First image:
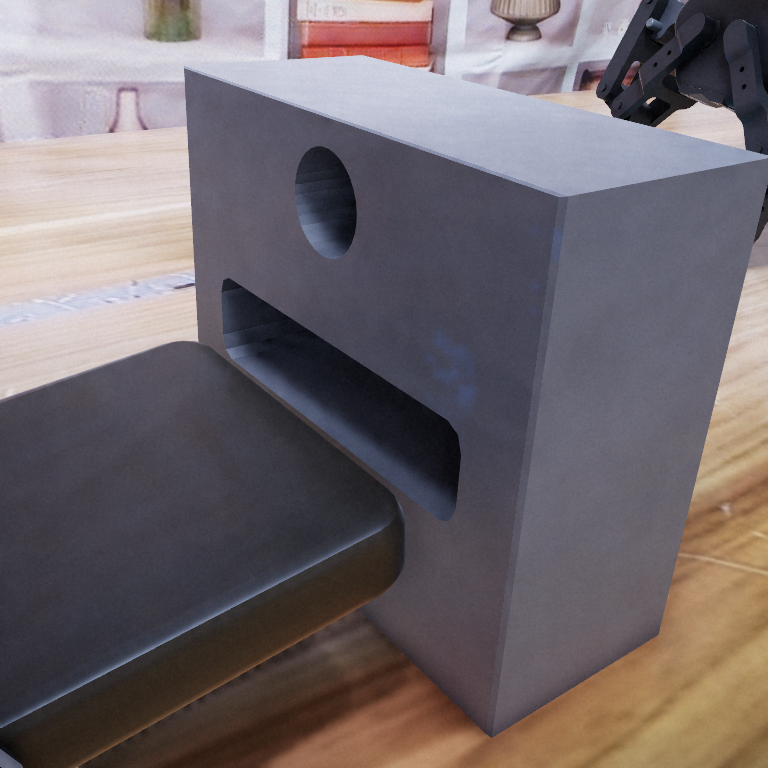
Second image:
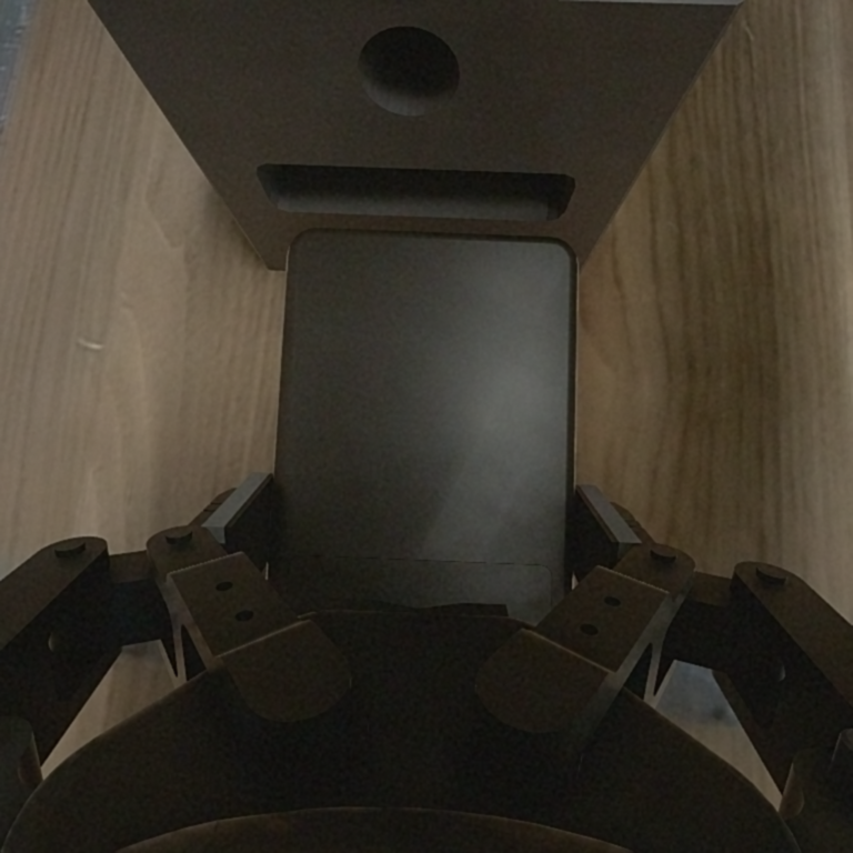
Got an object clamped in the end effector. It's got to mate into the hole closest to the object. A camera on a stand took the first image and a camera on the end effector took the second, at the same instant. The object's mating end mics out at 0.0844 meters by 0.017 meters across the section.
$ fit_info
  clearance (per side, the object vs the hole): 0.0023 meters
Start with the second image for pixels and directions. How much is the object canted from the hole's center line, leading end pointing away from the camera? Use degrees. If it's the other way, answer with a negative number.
-6

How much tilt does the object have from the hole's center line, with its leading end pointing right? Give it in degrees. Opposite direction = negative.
-1

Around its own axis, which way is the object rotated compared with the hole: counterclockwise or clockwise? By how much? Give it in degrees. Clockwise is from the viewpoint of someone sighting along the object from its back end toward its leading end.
1° clockwise

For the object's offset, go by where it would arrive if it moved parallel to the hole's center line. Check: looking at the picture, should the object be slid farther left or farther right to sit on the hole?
Farther left

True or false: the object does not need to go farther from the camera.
True

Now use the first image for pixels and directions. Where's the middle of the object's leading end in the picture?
[295, 436]

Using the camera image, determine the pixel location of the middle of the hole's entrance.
[321, 384]

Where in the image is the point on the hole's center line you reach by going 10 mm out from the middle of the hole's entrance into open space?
[281, 396]

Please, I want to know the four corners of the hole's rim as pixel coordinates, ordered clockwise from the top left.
[220, 272], [463, 430], [453, 531], [223, 353]

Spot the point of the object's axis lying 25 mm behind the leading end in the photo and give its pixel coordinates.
[186, 483]

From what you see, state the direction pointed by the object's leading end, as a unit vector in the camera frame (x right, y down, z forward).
[0.80, -0.33, 0.51]

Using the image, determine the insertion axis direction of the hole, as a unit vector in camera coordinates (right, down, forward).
[0.80, -0.24, 0.55]

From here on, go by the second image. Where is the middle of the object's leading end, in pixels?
[433, 239]

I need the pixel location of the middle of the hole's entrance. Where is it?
[415, 194]

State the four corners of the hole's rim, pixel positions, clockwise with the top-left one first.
[250, 163], [580, 174], [560, 221], [275, 211]

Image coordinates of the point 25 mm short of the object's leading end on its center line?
[430, 321]

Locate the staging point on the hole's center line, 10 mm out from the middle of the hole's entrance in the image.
[413, 225]

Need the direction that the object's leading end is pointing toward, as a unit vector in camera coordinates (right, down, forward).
[0.04, -1.00, 0.08]

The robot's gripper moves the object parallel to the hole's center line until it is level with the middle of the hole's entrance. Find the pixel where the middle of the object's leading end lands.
[435, 209]

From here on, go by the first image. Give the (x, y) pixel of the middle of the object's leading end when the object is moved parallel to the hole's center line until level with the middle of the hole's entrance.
[336, 423]

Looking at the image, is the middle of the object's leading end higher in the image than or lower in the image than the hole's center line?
lower

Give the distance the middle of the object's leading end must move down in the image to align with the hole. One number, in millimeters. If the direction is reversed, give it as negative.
-8.9
